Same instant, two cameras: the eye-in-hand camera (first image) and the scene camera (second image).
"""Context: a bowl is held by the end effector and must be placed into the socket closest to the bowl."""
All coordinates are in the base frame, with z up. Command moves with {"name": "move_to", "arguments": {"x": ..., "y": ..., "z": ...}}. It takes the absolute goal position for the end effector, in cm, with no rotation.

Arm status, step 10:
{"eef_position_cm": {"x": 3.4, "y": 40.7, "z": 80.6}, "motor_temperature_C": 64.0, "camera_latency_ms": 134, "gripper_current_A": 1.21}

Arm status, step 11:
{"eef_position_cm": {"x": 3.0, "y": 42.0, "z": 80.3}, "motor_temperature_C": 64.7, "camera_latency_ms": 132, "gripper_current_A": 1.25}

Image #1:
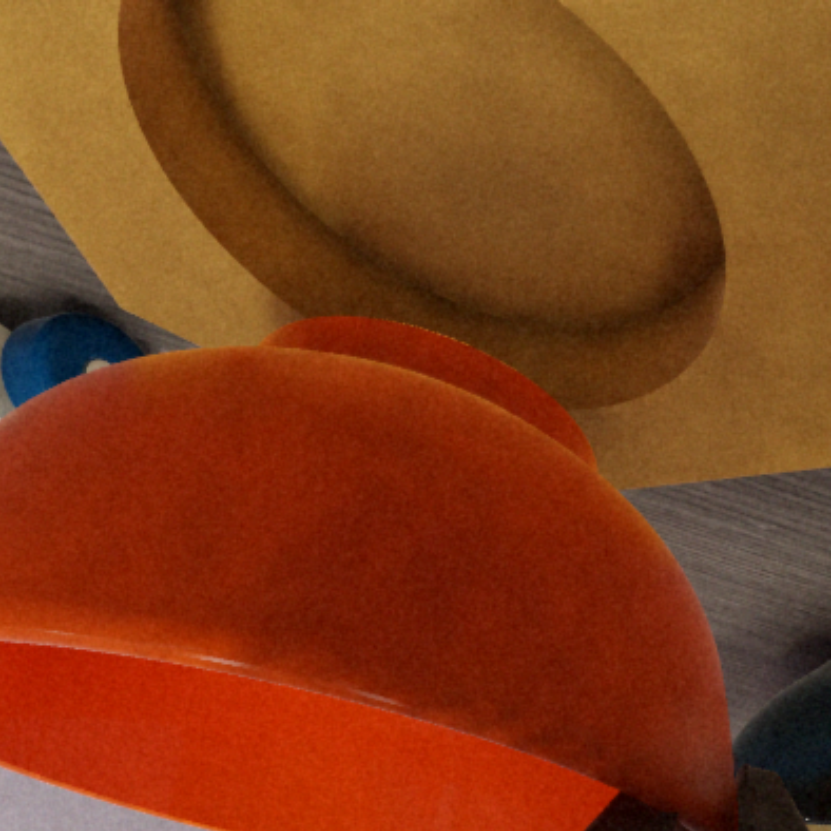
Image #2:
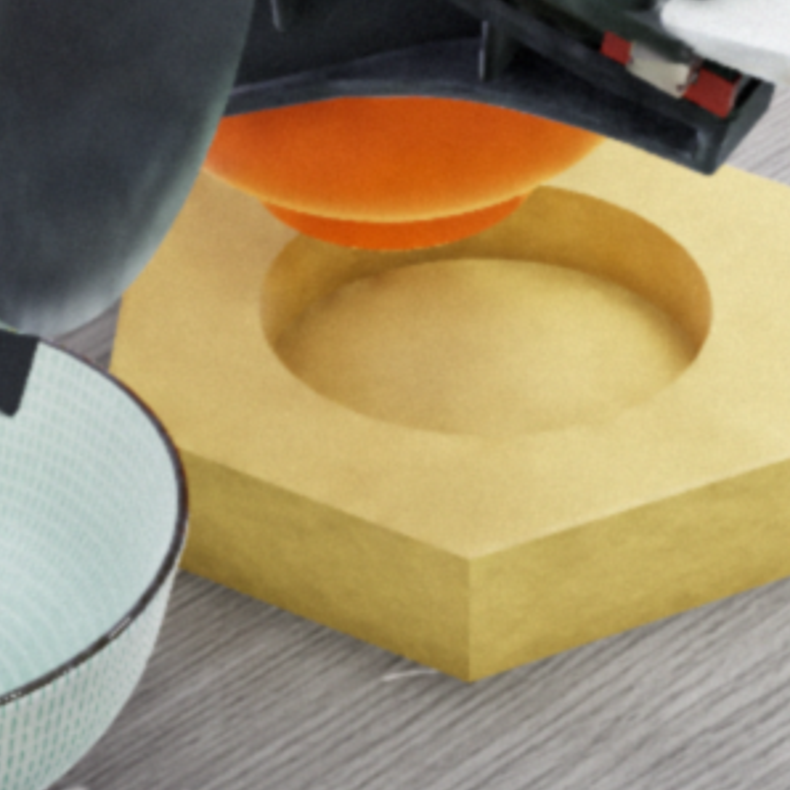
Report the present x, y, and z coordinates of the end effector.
{"x": 3.0, "y": 42.0, "z": 80.3}

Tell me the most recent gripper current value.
1.25 A

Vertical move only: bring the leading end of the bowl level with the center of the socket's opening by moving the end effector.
{"name": "move_to", "arguments": {"x": 3.0, "y": 42.0, "z": 78.2}}

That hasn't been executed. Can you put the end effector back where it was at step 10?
{"name": "move_to", "arguments": {"x": 3.4, "y": 40.7, "z": 80.6}}

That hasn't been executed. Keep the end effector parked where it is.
{"name": "move_to", "arguments": {"x": 3.0, "y": 42.0, "z": 80.3}}
